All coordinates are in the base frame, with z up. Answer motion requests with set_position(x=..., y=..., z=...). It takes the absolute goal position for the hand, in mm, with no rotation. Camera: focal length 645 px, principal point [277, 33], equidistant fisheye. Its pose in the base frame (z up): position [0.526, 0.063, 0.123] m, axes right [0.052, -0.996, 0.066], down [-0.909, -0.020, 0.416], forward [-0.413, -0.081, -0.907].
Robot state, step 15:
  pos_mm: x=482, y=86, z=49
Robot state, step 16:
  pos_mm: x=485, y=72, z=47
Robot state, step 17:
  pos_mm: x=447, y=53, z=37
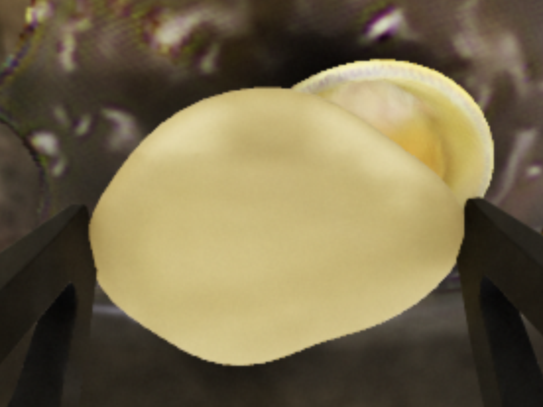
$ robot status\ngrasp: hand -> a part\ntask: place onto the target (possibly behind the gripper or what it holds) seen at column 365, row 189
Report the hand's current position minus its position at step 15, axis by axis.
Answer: x=-35, y=-33, z=-12
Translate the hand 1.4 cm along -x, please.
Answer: set_position(x=433, y=53, z=37)
